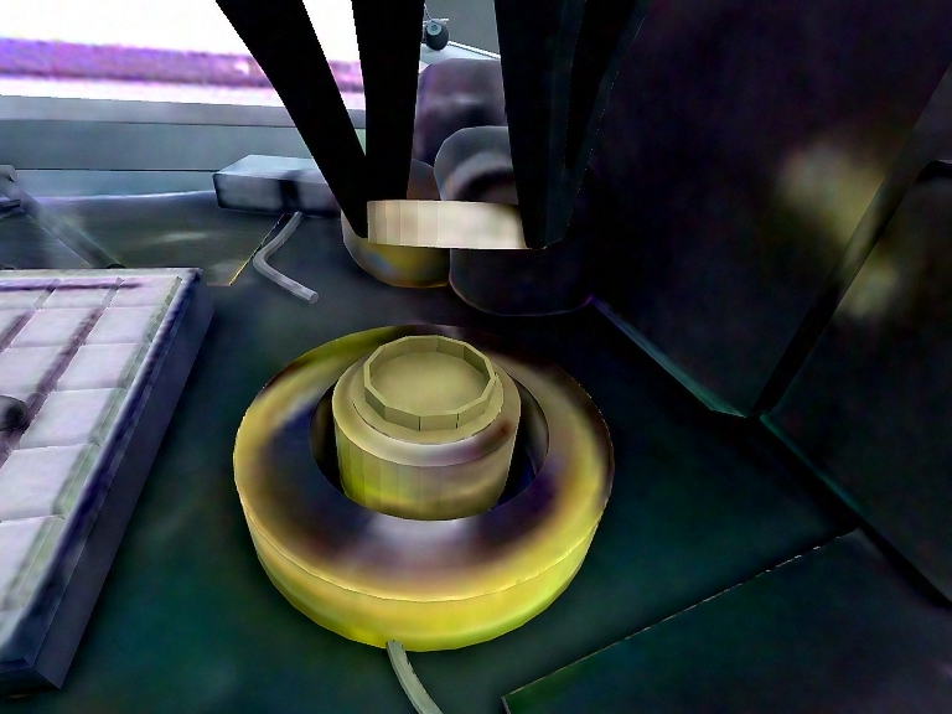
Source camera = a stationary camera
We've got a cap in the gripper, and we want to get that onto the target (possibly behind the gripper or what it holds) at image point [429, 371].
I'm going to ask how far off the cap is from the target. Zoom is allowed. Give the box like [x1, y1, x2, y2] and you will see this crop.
[250, 110, 640, 500]
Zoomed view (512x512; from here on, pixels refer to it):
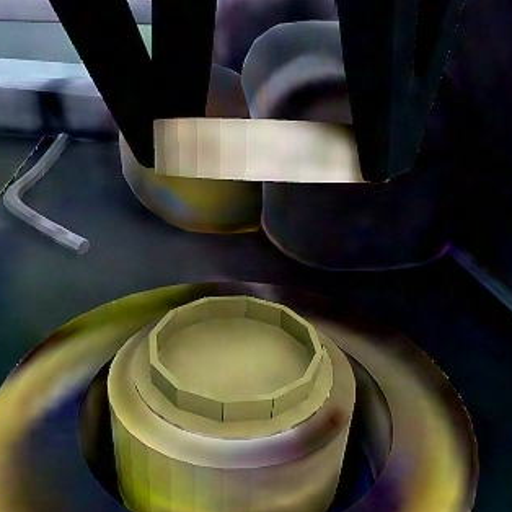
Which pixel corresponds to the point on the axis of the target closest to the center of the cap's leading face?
(243, 186)
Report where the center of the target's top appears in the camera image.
(236, 342)
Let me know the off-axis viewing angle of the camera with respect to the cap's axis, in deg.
88°
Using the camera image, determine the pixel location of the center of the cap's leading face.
(272, 176)
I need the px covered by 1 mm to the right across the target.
5.1
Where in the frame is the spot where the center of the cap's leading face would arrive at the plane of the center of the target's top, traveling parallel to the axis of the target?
(260, 328)
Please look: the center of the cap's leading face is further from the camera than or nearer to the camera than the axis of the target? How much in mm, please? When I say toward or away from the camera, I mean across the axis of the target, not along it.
Further, 5 mm
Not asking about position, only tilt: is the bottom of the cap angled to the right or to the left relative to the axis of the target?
Right
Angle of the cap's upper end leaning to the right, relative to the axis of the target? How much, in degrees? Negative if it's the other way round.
-3
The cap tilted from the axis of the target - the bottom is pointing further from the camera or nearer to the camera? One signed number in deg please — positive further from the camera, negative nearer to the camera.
-21
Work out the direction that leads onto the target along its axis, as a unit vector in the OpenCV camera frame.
[-0.10, 0.81, 0.58]
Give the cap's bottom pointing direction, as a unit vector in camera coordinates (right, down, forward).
[-0.03, 0.97, 0.26]
